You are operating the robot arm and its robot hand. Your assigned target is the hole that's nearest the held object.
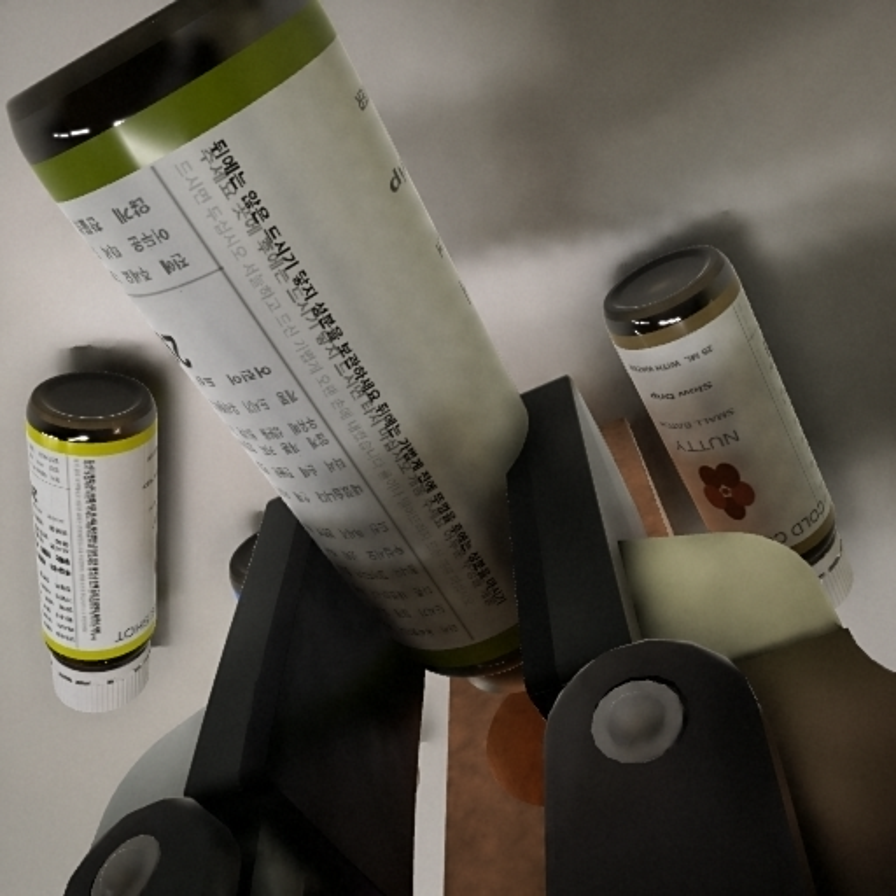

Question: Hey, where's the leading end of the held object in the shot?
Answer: x=520, y=633

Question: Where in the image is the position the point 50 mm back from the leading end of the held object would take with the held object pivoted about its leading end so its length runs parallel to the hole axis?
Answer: x=302, y=238

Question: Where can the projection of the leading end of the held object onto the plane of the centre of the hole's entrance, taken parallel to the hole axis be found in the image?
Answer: x=592, y=763

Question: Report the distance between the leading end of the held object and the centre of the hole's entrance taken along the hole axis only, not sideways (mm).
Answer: 23 mm

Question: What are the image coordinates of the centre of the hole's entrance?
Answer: x=571, y=723

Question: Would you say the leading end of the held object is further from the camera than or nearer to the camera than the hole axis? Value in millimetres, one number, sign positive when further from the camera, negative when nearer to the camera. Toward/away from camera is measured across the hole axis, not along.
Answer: -8

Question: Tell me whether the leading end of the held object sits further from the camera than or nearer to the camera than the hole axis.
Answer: Nearer

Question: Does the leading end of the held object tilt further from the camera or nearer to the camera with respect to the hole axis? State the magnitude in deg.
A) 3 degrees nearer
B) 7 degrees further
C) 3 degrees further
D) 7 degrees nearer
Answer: B
